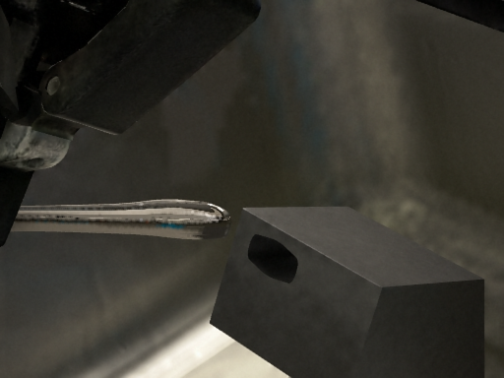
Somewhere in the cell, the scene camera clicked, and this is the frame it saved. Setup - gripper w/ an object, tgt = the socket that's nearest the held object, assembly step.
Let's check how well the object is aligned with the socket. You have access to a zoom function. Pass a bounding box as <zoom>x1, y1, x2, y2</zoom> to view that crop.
<zoom>60, 98, 340, 378</zoom>
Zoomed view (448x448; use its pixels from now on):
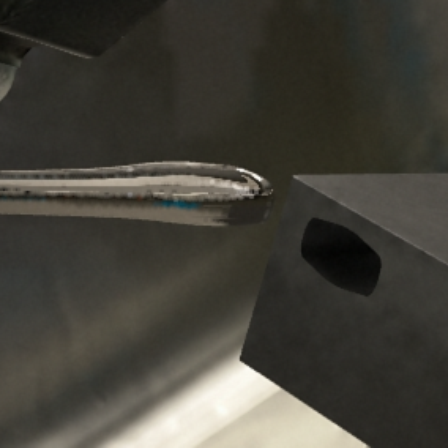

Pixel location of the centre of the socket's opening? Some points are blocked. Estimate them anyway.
(340, 256)

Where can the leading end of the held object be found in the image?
(260, 193)

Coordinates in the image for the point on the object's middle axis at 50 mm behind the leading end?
(86, 192)

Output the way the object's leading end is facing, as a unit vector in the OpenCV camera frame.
[0.68, 0.02, 0.73]

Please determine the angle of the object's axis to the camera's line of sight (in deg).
44 degrees

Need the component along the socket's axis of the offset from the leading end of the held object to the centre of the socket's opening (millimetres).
20.3 mm

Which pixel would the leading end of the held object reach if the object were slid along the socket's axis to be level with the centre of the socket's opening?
(324, 192)

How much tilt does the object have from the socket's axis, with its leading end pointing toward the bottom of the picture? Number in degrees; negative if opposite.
+1

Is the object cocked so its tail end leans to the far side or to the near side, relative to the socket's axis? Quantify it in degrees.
near side, 1 degree

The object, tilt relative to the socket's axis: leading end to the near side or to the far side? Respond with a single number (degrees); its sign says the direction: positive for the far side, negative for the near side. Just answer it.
+1

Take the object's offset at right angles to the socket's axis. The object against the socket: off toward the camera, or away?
away
